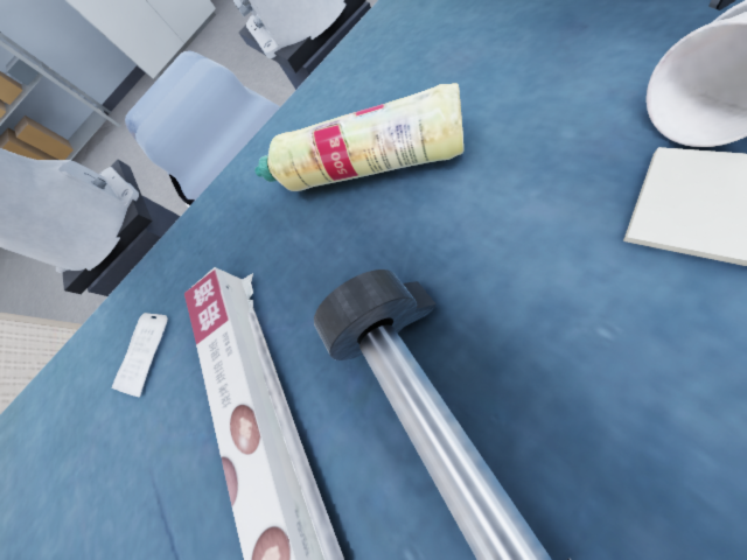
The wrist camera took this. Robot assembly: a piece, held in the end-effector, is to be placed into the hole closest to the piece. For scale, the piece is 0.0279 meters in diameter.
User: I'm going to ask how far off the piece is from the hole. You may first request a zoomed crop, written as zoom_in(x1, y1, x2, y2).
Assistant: zoom_in(310, 300, 490, 480)
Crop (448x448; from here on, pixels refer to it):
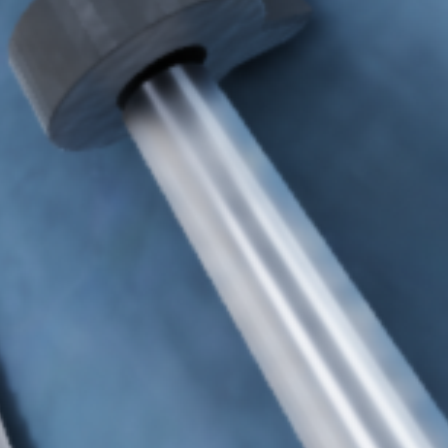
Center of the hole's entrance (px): [162, 78]
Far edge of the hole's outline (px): [171, 92]
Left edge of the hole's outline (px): [118, 107]
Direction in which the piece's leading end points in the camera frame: [-0.47, -0.65, 0.60]
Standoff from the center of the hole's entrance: 3.9 mm
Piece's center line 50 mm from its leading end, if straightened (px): [267, 257]
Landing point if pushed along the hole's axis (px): [159, 84]
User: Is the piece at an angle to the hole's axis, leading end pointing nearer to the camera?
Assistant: No
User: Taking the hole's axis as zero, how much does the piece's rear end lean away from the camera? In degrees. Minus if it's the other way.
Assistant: -8
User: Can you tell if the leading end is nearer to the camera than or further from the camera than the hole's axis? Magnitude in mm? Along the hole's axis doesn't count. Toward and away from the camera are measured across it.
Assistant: Unclear from this view: somewhere between 4.0 mm nearer and 7.0 mm further. I'd look again from closer, or from another side.
